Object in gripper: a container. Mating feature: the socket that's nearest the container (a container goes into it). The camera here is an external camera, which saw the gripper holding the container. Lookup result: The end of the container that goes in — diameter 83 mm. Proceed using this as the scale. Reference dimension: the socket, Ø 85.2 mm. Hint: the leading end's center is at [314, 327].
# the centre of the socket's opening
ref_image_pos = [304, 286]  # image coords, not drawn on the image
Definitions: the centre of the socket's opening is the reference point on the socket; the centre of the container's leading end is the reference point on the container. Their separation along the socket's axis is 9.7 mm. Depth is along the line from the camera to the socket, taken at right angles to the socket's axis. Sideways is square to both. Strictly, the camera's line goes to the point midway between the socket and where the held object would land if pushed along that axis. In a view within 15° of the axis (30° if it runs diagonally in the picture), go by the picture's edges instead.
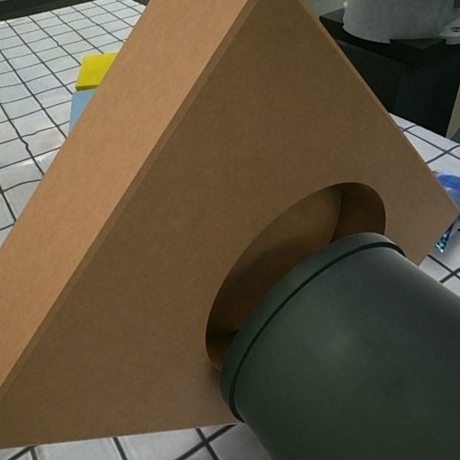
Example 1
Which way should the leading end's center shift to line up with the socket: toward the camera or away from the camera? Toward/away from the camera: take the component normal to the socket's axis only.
toward
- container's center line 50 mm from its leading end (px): [428, 441]
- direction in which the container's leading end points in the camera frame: [-0.56, -0.52, 0.64]
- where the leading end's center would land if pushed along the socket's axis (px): [297, 310]
